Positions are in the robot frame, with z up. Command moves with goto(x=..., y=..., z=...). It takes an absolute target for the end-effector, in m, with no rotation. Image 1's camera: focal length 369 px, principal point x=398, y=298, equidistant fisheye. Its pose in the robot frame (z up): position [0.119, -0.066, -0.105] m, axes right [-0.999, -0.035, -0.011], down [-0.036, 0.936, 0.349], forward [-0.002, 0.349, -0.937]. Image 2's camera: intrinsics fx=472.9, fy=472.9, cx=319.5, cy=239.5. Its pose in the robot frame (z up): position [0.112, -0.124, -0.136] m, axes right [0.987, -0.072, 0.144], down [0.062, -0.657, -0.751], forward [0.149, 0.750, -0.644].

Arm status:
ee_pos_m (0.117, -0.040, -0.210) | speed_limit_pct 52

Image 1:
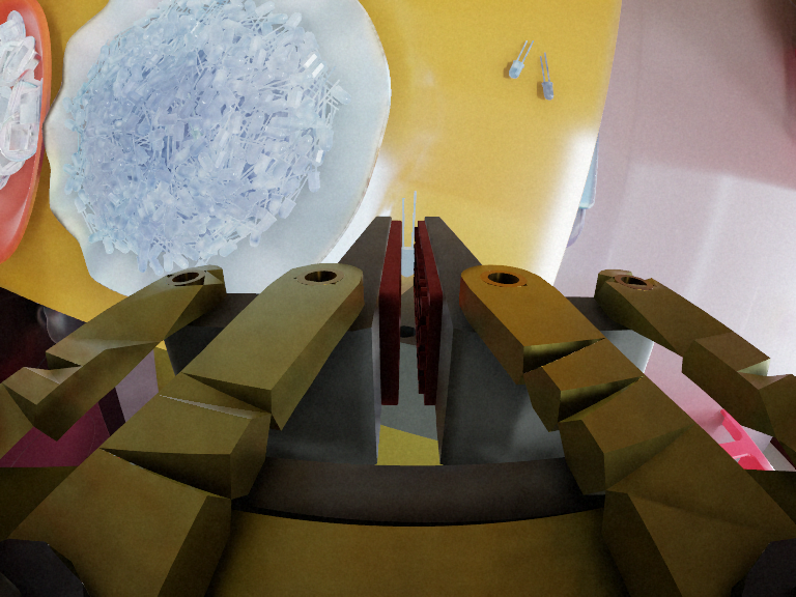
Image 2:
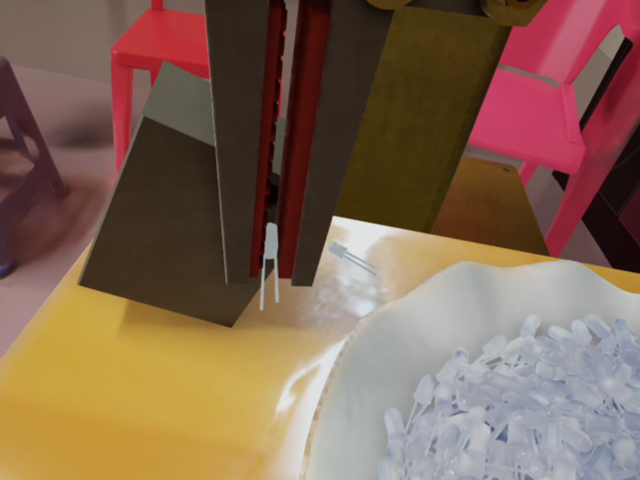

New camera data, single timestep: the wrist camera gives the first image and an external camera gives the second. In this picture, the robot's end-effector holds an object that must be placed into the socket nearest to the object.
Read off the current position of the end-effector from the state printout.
(0.117, -0.040, -0.210)
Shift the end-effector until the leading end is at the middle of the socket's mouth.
goto(x=0.117, y=-0.019, z=-0.216)
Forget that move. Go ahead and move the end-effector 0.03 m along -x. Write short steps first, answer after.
Now at (0.117, -0.040, -0.210)
Move by (-0.030, 0.000, 0.000)
x: 0.117 - 0.030 = 0.087
y: -0.040 + 0.000 = -0.040
z: -0.210 + 0.000 = -0.210
=> goto(x=0.087, y=-0.040, z=-0.210)
